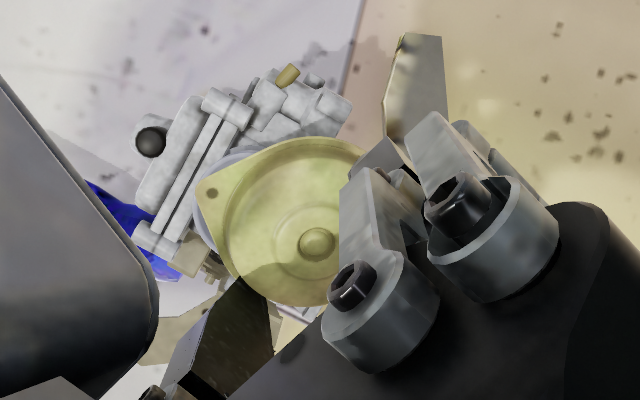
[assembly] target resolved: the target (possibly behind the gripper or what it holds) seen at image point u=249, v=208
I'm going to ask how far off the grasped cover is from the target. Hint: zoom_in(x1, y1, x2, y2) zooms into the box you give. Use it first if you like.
zoom_in(150, 40, 510, 400)
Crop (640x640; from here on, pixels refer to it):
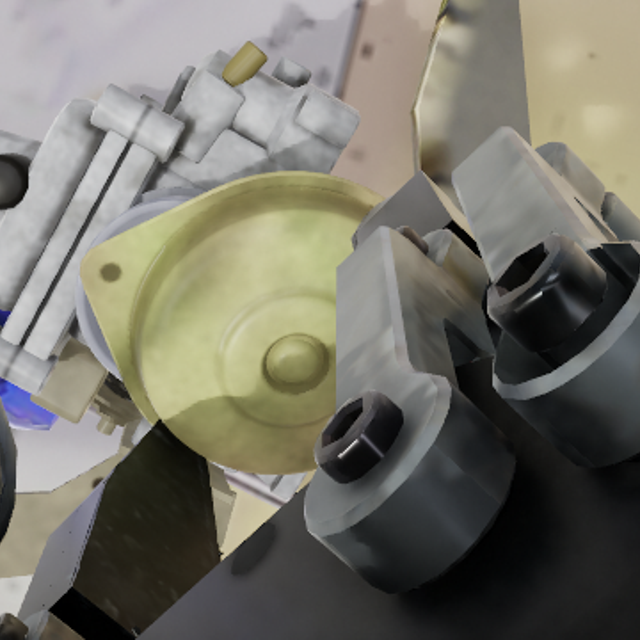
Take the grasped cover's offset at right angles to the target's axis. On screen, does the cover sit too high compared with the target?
No
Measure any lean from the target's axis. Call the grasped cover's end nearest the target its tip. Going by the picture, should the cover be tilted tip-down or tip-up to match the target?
tip-down
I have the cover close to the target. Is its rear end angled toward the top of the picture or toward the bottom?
Bottom
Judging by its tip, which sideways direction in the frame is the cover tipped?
Left
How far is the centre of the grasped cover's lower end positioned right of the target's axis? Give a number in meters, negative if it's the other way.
0.0179
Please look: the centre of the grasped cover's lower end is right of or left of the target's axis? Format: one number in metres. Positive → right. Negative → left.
0.0179
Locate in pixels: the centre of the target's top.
[176, 299]
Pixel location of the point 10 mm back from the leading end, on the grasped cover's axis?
[294, 358]
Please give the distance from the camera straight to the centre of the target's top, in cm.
18.7 cm
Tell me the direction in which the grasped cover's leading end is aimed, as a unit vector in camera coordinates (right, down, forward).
[-0.18, -0.41, 0.89]
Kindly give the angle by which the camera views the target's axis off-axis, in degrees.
10
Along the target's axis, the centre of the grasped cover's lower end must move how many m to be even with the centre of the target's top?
Can't tell exactly from nearly end-on: probably 0.0000 to 0.0180 m. A look from the side would settle it.
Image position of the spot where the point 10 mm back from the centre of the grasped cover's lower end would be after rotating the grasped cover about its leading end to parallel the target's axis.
[283, 340]
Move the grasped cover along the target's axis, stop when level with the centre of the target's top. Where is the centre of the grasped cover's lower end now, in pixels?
[281, 314]
